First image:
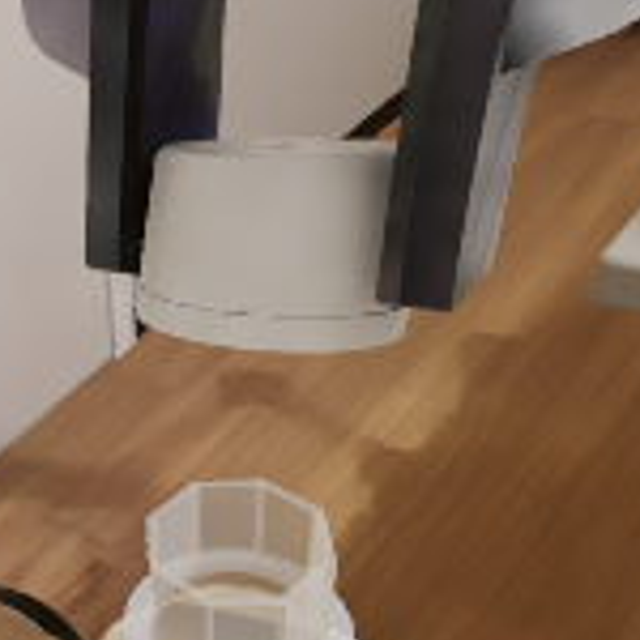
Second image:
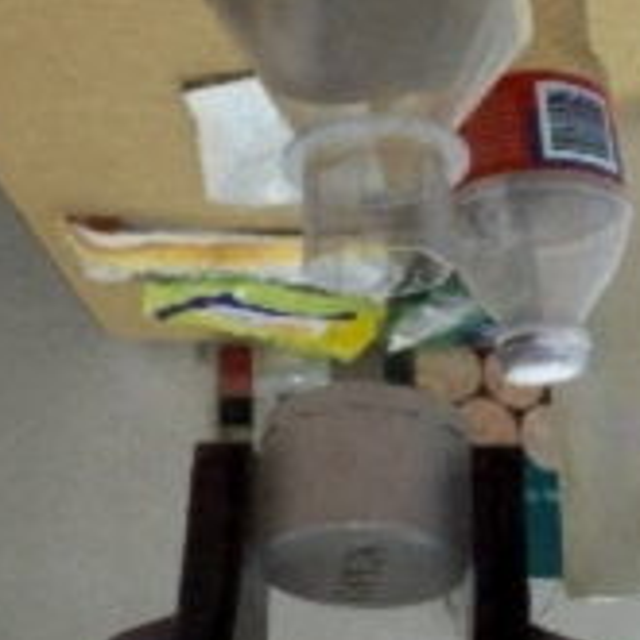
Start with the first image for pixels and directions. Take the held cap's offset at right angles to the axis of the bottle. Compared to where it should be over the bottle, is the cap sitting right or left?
right
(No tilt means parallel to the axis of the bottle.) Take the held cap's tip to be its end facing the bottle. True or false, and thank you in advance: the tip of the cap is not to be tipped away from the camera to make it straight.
False
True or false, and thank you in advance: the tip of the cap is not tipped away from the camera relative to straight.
True
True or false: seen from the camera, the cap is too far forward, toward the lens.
False
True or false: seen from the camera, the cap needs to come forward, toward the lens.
True
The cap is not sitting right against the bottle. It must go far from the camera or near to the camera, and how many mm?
Near to the camera, by 10 mm.
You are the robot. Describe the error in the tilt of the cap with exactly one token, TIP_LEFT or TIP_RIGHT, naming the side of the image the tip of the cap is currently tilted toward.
TIP_LEFT
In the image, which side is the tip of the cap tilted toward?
Left
